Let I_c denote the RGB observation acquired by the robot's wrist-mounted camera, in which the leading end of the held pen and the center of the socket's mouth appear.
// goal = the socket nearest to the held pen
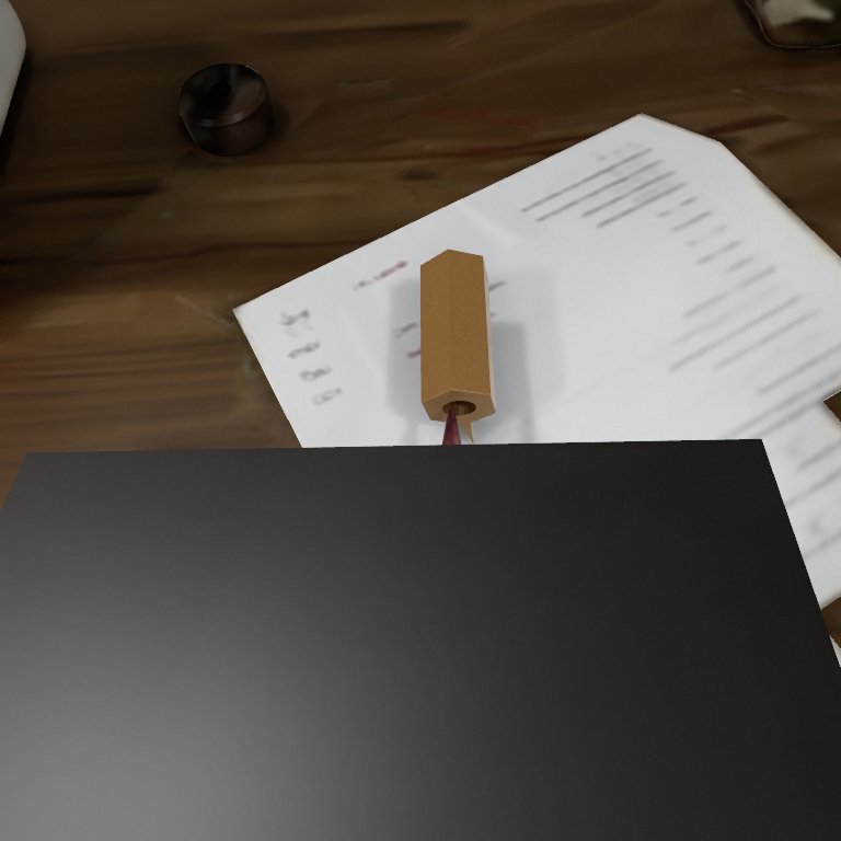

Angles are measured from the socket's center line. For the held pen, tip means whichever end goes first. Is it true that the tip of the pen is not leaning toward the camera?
Yes

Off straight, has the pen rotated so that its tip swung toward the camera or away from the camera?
Away from the camera

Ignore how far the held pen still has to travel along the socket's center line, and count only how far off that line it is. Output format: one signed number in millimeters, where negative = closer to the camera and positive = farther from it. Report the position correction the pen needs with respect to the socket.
4

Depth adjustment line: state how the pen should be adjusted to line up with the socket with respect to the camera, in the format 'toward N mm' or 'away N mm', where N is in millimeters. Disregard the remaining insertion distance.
away 4 mm

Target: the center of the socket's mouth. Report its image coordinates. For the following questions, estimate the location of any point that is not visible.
(459, 408)

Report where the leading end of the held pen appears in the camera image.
(451, 409)

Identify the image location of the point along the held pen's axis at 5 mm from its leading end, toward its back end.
(451, 423)

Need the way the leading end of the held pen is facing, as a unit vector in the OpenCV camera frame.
[0.02, -0.86, 0.51]

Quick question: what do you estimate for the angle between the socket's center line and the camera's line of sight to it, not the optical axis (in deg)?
63.2°

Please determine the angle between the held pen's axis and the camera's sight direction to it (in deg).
58.5°

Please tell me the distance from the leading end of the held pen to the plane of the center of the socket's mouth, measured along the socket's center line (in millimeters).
2 mm

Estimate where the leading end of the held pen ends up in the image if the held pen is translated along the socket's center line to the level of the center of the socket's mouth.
(451, 402)
